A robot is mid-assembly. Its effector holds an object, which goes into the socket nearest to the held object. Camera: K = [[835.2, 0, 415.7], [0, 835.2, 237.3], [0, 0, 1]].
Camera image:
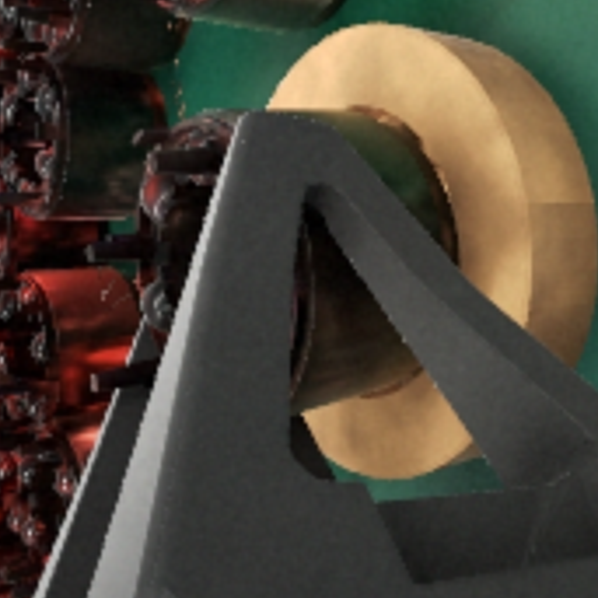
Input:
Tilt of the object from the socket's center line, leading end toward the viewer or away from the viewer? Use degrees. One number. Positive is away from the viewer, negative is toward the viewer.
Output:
-0.5
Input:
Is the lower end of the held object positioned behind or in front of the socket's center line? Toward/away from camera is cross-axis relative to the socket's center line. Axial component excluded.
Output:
in front
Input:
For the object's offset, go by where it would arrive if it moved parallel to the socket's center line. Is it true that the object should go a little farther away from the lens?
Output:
Yes
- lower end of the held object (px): (367, 248)
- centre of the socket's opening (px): (353, 252)
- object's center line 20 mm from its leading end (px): (272, 261)
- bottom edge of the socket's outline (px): (360, 397)
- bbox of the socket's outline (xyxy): [273, 105, 457, 398]
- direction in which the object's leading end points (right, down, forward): [0.73, -0.10, 0.68]
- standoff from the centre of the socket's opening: 3 mm
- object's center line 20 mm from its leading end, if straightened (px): (272, 253)
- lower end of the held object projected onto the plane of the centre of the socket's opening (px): (379, 248)
